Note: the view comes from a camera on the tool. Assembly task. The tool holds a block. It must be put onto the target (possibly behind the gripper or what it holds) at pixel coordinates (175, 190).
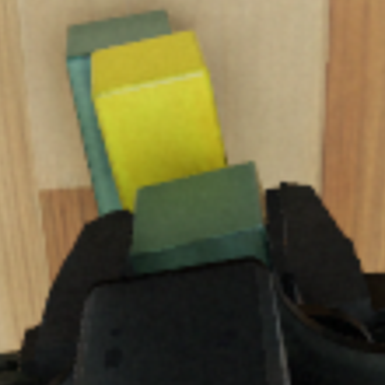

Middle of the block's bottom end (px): (209, 224)
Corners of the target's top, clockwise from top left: (89, 93), (208, 66), (251, 275), (146, 298)
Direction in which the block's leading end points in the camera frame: [-0.01, -0.47, 0.88]
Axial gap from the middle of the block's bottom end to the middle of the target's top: 8.1 mm
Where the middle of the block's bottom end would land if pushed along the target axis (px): (205, 207)
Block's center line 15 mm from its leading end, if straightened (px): (217, 258)
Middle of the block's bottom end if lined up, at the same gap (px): (178, 206)
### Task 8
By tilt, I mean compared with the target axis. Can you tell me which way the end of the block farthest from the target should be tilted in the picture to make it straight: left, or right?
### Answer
Right
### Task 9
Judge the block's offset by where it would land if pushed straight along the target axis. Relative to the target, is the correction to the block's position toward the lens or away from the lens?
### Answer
Toward the lens
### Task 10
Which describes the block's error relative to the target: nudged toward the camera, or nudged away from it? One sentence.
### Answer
It's nudged away from the camera.
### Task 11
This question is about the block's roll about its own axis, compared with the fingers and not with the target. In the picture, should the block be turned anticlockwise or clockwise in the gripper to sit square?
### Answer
clockwise
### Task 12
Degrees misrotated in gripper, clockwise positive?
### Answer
-4°
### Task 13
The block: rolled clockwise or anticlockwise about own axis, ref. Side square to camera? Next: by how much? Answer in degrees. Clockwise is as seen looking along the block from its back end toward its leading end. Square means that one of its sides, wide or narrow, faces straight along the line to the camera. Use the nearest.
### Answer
Anticlockwise, 13°
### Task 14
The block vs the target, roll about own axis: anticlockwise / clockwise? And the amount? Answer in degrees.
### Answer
Anticlockwise, 3°
